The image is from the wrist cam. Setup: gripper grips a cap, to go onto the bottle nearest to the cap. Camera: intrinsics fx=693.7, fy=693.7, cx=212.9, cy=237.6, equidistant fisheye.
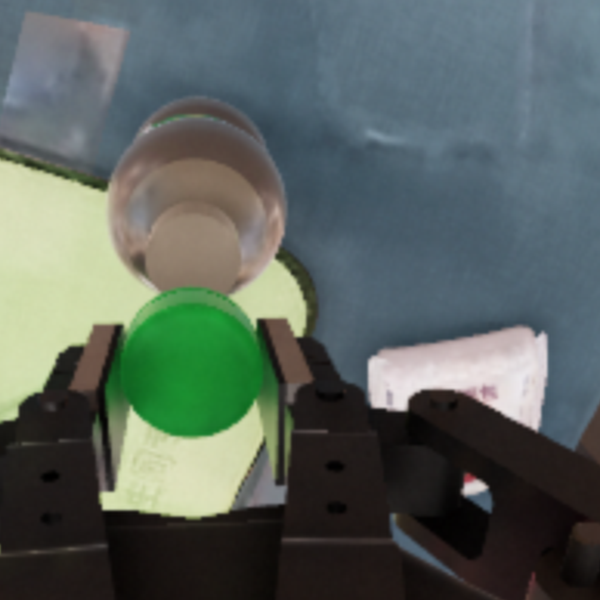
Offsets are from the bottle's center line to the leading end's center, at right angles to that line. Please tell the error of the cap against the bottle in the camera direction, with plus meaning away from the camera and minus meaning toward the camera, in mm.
+11.5 mm
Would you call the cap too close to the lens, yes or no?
No
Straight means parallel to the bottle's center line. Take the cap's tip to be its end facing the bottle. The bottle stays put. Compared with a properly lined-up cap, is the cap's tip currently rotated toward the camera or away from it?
The tip is rotated 9° away from the camera.
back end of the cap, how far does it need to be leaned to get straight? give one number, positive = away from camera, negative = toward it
+9°
